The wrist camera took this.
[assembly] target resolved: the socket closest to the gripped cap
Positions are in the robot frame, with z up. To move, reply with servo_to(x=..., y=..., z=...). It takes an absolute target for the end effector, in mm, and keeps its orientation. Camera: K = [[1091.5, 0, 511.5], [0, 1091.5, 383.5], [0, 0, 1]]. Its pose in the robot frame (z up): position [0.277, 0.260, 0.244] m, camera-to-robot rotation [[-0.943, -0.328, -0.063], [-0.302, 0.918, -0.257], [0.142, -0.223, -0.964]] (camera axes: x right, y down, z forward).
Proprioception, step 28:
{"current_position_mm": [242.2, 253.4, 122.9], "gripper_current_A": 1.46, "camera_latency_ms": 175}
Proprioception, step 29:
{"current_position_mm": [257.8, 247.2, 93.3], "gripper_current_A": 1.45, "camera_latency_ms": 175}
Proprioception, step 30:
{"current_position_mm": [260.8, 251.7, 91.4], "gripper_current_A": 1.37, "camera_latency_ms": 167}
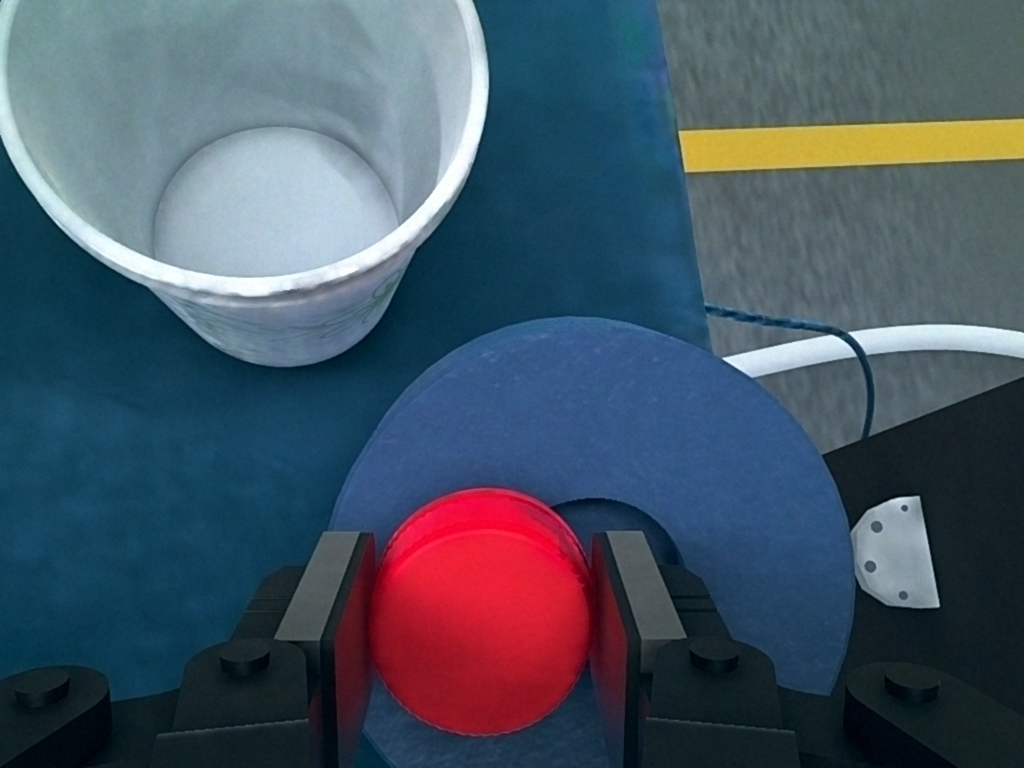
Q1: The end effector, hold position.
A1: servo_to(x=260.8, y=251.7, z=91.4)
